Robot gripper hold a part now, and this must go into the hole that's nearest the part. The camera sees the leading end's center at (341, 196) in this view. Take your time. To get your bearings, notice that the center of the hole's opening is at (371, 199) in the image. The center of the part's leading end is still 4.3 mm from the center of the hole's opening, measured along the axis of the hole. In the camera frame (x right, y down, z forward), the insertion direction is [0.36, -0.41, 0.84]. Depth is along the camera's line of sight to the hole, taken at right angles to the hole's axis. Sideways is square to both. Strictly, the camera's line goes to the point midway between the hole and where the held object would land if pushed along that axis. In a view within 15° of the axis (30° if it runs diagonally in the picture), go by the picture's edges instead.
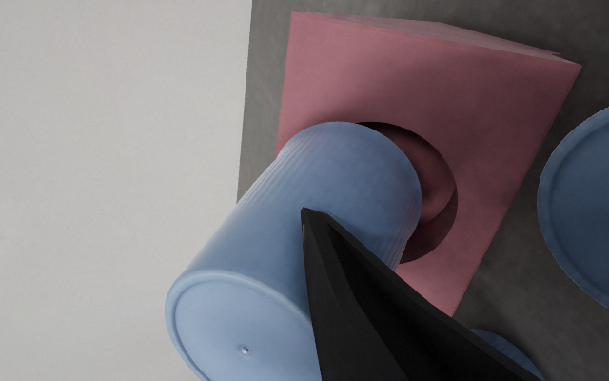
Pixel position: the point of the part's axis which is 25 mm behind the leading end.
(328, 218)
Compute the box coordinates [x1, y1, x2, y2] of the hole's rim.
[299, 121, 457, 265]
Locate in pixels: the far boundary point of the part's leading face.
(314, 249)
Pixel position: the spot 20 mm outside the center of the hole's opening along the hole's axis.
(363, 216)
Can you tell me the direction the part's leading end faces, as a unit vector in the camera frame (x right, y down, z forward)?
[0.35, -0.40, 0.85]
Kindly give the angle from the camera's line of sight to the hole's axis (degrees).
28
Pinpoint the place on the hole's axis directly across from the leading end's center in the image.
(370, 203)
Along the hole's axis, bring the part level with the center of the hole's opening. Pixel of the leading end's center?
(343, 193)
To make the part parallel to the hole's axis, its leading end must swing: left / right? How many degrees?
0°
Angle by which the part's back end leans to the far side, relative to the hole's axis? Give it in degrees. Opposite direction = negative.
-1
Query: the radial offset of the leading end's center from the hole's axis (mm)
16
